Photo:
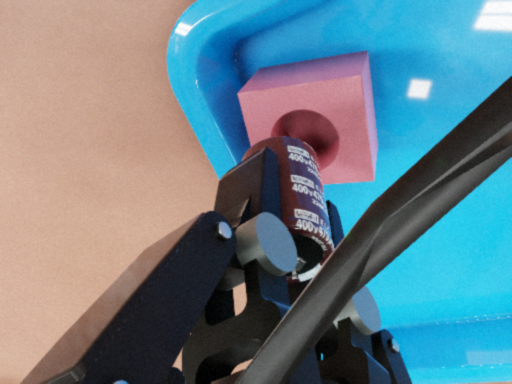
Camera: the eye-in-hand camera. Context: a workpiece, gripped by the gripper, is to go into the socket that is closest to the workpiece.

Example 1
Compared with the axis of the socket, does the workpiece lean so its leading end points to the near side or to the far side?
near side
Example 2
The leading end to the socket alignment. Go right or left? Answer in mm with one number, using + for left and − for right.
-5.7
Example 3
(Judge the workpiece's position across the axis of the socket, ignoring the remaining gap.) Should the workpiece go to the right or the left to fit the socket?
It should go to the right.
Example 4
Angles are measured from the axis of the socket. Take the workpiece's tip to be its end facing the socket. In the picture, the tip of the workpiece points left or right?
left
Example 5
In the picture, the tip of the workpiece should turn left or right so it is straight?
right
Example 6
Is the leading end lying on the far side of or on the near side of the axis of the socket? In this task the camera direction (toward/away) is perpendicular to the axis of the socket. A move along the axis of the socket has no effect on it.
near side
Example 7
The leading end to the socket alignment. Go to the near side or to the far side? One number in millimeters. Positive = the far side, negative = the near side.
2.1
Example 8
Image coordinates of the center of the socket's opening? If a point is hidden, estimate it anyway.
[304, 142]
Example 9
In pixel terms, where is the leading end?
[279, 165]
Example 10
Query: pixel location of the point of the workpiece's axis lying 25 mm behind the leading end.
[283, 210]
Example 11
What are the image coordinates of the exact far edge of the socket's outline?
[291, 169]
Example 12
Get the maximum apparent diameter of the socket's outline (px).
70 px
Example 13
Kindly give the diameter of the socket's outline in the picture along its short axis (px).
62 px
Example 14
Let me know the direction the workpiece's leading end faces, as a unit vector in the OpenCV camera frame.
[-0.02, -0.70, 0.71]
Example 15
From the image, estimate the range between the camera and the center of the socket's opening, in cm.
21.1 cm
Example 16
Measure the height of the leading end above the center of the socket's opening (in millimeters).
31.6 mm
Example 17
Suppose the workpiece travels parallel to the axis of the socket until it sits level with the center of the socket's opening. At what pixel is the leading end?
[294, 133]
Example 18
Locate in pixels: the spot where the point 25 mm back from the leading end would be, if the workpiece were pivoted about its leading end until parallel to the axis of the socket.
[263, 198]
